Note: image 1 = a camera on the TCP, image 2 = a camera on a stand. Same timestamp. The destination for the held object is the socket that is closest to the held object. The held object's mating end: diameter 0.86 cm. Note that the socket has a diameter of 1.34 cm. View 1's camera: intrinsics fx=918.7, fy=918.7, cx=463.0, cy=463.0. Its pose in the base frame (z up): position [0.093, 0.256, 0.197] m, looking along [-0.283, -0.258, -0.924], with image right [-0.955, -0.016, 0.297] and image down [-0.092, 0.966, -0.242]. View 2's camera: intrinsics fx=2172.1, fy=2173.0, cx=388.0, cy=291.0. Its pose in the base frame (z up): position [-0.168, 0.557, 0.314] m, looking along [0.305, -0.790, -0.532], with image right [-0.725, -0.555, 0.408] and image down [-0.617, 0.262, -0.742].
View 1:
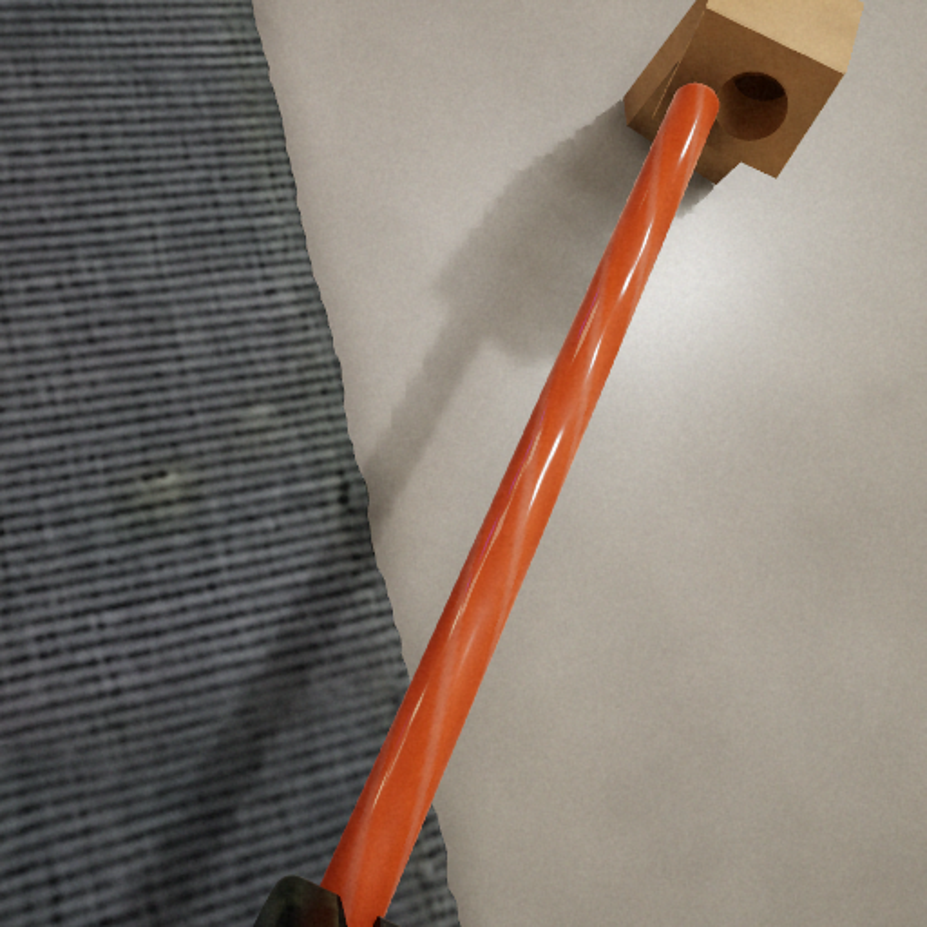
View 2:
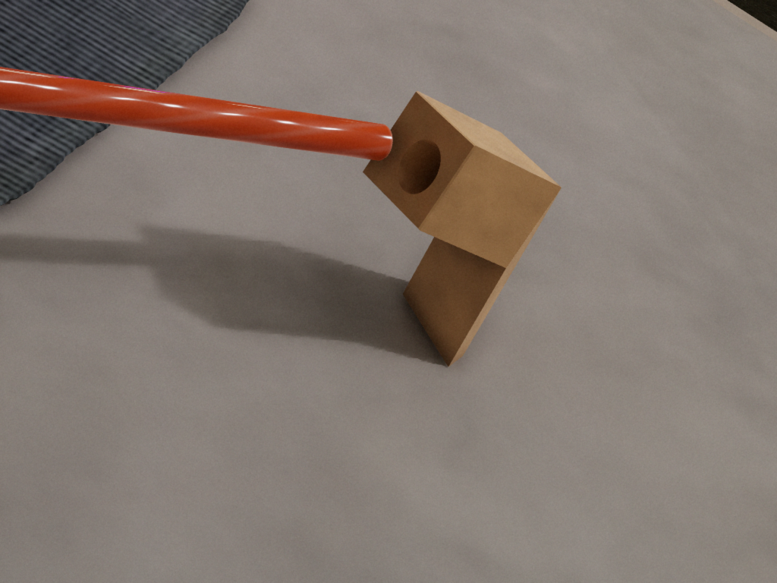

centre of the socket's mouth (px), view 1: [750, 107]
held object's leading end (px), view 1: [696, 101]
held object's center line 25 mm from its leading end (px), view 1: [655, 196]
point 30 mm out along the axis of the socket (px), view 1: [718, 190]
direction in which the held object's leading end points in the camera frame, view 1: [0.39, -0.82, 0.41]
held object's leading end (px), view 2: [381, 142]
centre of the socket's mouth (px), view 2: [419, 166]
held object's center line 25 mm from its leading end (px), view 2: [296, 130]
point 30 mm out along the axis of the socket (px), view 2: [328, 124]
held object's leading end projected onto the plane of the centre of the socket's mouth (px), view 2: [397, 149]
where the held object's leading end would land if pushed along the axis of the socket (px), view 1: [702, 88]
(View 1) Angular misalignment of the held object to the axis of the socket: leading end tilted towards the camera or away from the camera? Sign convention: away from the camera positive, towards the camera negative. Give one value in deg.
-13.3
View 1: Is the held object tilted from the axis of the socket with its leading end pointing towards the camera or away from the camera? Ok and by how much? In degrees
13.3 degrees towards
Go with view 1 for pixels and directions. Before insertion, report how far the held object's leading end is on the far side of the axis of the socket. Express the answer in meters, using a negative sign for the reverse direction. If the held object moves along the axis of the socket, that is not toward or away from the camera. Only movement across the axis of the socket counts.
-0.0002
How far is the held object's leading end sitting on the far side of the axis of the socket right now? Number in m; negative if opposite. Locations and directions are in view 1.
-0.0002
